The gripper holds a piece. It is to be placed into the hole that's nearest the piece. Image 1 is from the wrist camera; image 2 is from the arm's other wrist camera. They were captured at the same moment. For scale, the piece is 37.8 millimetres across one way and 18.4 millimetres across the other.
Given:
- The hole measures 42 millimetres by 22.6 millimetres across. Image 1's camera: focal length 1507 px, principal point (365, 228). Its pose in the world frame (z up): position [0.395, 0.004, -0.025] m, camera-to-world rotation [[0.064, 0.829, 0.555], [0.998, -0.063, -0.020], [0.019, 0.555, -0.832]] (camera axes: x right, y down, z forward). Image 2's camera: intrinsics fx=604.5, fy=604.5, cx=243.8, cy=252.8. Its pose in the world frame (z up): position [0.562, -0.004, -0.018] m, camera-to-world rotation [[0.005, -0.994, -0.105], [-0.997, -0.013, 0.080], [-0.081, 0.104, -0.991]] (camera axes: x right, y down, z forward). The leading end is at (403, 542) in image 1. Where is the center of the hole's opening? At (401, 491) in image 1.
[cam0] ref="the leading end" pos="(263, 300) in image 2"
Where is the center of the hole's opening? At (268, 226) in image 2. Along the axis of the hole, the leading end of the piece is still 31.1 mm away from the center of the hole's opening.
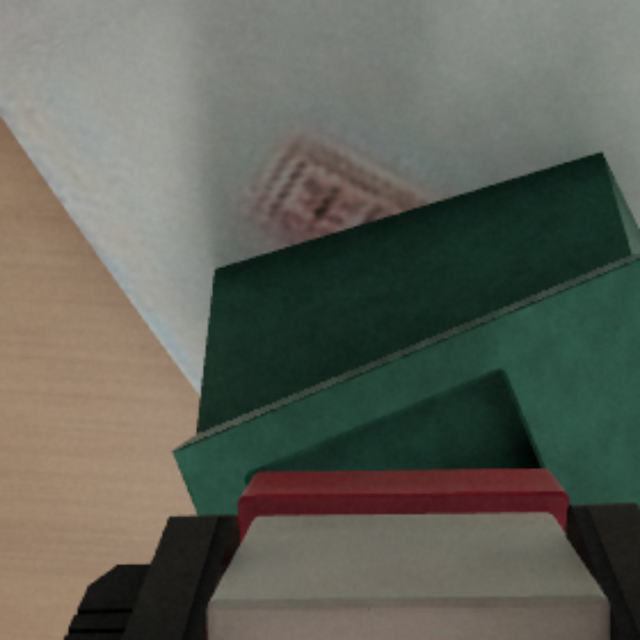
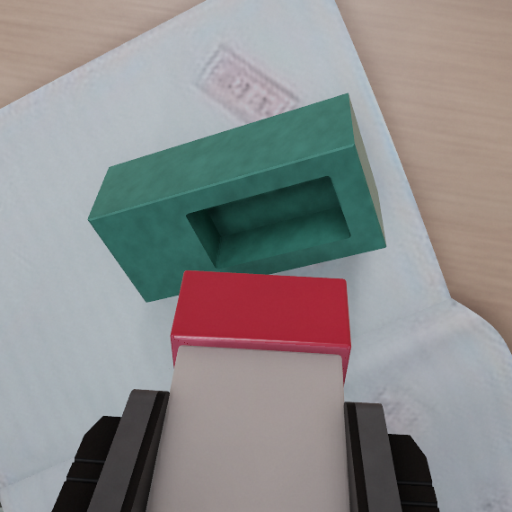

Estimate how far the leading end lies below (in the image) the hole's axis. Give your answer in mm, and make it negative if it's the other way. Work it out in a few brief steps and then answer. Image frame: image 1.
Leading end at (403, 542), hole at (401, 491)
Gap along the axis ≈ 31.1 mm
Pushed straight in, it lands at (402, 507)
Its miss has a component of 15.9 px toward the bottom of the picture
Scale that way ≈ 6.81 px/mm
Offset = 15.9 / 6.81 = 2.3 mm
So: 2.3
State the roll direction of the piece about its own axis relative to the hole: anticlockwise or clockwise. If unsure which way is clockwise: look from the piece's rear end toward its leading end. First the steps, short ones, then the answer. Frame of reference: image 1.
Across its leading end, its midline runs from (254, 543) to (551, 540)
Matched to the hole, that would run from (265, 598) to (540, 485)
So it's rolled about 22° clockwise
So: Clockwise
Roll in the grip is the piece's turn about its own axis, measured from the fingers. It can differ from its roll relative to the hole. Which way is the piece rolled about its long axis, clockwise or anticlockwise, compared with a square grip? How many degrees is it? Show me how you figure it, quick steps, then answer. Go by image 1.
Across its leading end, its midline runs from (254, 543) to (551, 540)
Square in the fingers, that would run from (254, 546) to (551, 537)
So it's rolled about 1° clockwise
So: Clockwise, 1°
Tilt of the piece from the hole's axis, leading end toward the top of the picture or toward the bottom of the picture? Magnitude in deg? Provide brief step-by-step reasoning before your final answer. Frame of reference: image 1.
Leading end at (403, 542)
30 mm back along its center line: (405, 593)
If it were straight, that would be at (403, 587)
The difference has a component of 5.4 px toward the bottom of the picture
At about 9.4 px/mm, that's 5.4 / 9.4 = 0.6 mm
Its rear end leans asin(0.6 / 30) = 1° that way, so its leading end points toward the top of the picture
So: Up, 1°
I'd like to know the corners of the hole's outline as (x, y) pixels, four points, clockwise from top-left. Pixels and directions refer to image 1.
(241, 474), (503, 366), (562, 508), (299, 617)
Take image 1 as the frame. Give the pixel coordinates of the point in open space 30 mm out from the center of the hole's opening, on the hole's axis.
(402, 522)
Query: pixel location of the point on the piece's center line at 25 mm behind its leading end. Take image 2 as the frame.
(257, 385)
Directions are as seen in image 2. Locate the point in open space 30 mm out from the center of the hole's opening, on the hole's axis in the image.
(263, 303)
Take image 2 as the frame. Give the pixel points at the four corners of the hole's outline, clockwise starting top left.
(184, 214), (329, 175), (351, 237), (216, 269)
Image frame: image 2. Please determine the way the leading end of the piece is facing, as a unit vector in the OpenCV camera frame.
[0.07, -0.66, 0.75]
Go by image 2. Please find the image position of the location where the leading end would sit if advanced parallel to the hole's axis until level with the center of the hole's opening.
(268, 219)
